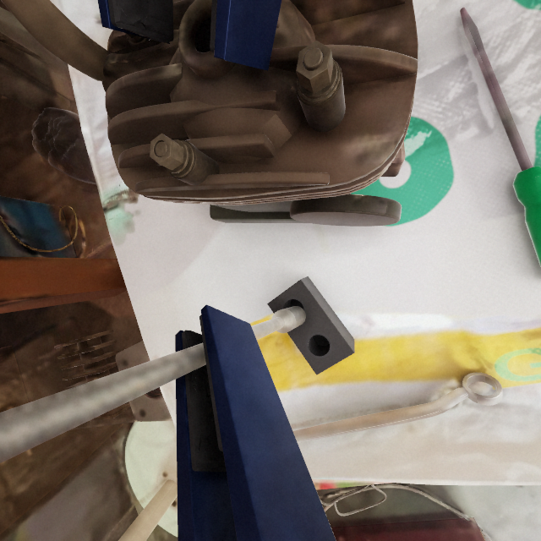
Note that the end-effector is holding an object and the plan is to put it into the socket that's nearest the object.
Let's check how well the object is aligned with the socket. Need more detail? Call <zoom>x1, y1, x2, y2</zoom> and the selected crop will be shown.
<zoom>250, 260, 350, 360</zoom>
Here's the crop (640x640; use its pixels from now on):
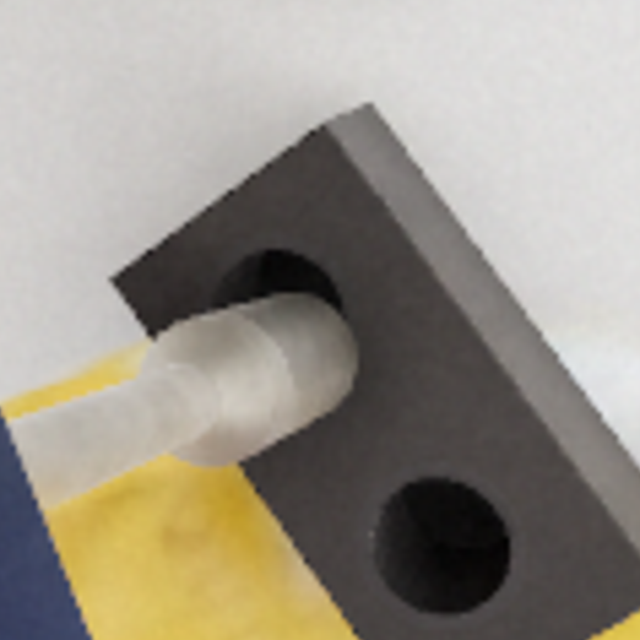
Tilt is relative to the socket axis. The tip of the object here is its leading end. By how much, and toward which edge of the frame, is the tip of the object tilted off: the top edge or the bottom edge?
5° toward the bottom edge
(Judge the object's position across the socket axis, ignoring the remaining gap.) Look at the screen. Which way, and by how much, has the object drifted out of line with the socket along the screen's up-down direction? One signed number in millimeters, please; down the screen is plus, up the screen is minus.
+4.4 mm
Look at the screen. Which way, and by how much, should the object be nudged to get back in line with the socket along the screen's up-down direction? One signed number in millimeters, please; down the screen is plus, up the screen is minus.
-4.4 mm
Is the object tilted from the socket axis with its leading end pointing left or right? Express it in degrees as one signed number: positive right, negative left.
+5
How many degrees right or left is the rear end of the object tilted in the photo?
5° left.
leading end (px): (296, 355)
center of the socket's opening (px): (276, 316)
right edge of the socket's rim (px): (344, 321)
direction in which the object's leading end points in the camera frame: [0.39, 0.04, 0.92]
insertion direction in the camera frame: [0.31, -0.05, 0.95]
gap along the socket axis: 0.29 cm
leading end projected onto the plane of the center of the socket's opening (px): (300, 350)
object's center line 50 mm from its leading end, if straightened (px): (193, 460)
